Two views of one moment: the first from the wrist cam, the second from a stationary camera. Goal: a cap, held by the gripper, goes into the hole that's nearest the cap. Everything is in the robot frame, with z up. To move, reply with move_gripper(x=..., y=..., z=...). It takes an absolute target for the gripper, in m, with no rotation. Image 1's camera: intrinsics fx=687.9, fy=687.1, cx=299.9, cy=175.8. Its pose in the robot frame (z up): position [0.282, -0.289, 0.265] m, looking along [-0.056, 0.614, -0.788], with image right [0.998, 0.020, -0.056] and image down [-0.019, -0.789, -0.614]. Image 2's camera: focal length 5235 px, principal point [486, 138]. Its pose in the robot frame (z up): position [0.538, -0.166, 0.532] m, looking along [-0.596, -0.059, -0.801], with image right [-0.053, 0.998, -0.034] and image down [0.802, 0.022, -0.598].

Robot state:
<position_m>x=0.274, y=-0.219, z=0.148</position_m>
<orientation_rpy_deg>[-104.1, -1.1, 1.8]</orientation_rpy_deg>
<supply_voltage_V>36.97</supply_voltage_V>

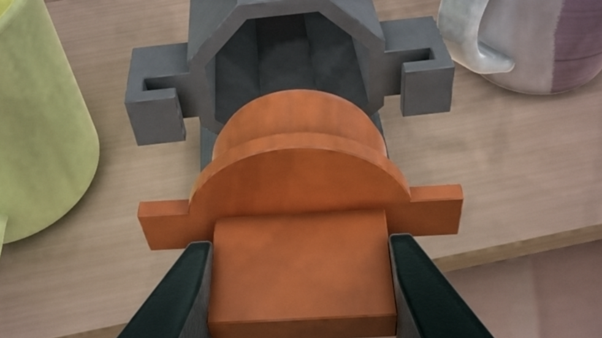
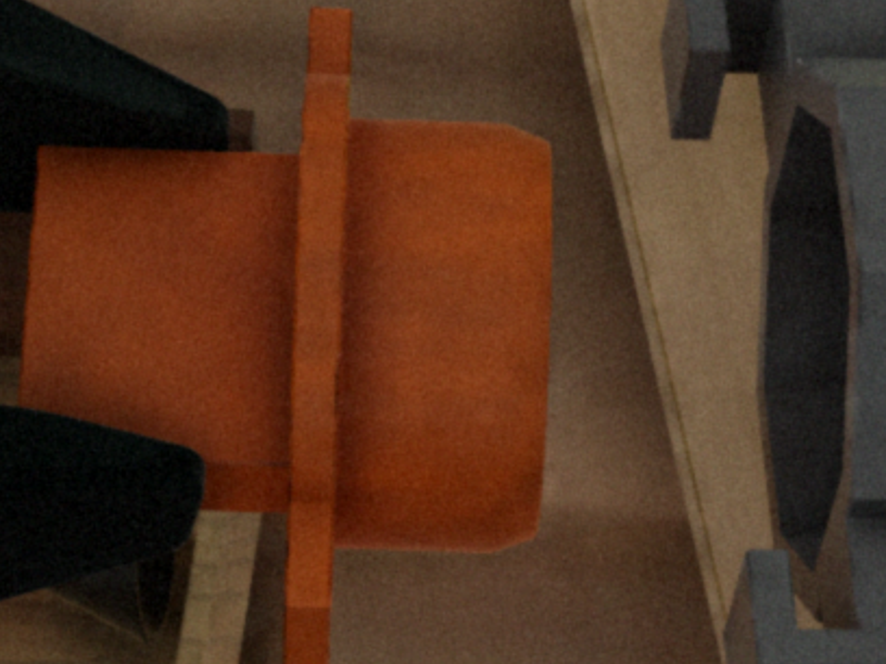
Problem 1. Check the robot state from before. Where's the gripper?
x=0.274, y=-0.219, z=0.148
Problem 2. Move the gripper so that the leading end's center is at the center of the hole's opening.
move_gripper(x=0.271, y=-0.196, z=0.145)
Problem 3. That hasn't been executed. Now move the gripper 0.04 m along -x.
move_gripper(x=0.234, y=-0.219, z=0.148)
